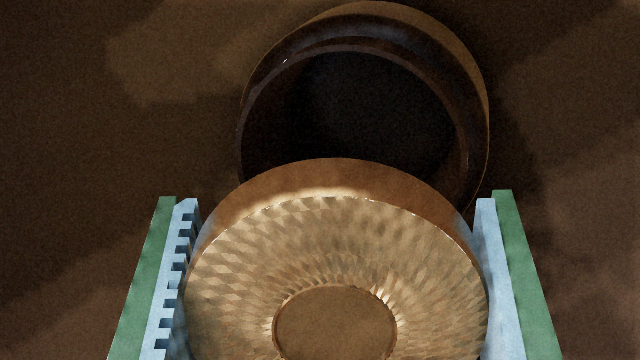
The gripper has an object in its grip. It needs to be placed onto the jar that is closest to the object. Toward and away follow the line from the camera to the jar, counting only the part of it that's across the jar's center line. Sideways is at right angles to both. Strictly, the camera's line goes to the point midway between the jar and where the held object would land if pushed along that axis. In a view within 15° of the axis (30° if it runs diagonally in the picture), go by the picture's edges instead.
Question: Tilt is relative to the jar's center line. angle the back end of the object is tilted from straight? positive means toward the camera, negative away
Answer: -6°
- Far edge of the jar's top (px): [304, 258]
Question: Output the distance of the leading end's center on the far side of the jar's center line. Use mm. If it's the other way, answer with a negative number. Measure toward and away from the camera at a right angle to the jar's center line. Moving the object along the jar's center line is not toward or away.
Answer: 18.2
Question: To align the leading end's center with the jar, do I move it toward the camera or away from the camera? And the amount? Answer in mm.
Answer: Toward, 18.2 mm
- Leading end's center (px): [335, 283]
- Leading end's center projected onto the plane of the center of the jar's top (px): [347, 253]
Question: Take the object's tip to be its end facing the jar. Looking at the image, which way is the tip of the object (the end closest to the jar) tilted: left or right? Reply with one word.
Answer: left
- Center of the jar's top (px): [347, 162]
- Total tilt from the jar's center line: 15 degrees
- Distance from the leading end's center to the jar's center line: 19.7 mm
